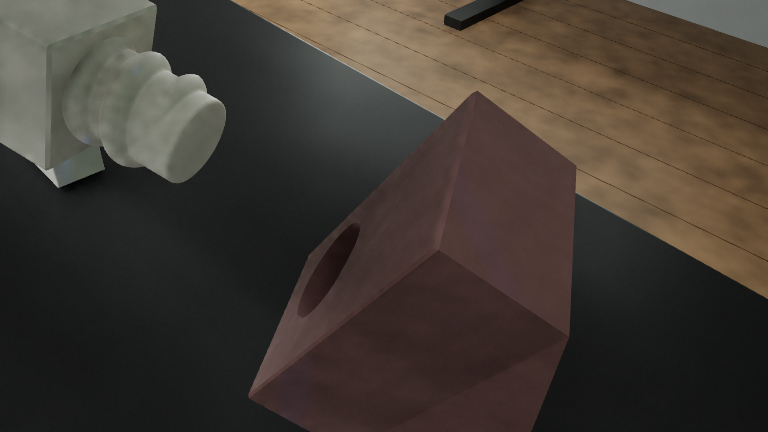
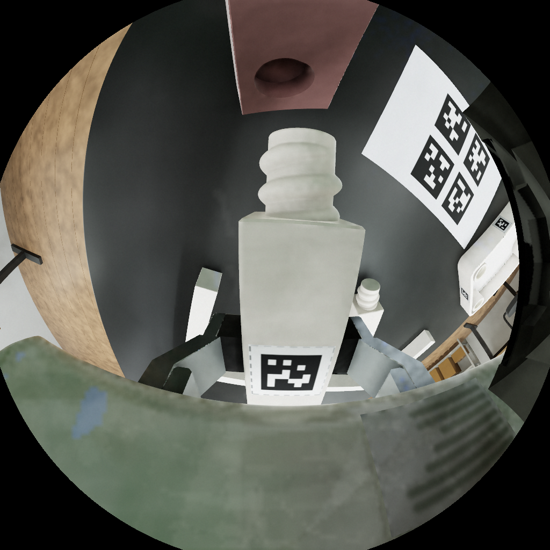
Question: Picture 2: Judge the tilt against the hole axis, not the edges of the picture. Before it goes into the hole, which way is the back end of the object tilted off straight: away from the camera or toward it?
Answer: The back end is tilted 12° away from the camera.
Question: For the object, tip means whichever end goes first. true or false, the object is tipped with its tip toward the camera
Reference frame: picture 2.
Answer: true
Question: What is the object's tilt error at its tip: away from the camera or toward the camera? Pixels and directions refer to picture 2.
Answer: The tip is off by 12° toward the camera.
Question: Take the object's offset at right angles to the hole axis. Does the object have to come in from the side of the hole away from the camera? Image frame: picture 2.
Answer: No
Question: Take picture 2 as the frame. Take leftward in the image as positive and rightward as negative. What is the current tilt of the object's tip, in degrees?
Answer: -17°
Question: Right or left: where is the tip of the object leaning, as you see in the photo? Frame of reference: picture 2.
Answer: right
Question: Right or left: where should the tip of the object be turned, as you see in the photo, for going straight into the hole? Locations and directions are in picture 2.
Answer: left
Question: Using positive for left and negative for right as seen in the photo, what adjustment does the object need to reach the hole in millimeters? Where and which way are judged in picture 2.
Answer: -1.4 mm
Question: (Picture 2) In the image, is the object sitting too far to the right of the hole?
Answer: No
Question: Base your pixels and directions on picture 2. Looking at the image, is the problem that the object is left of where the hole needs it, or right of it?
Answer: It's left of it.
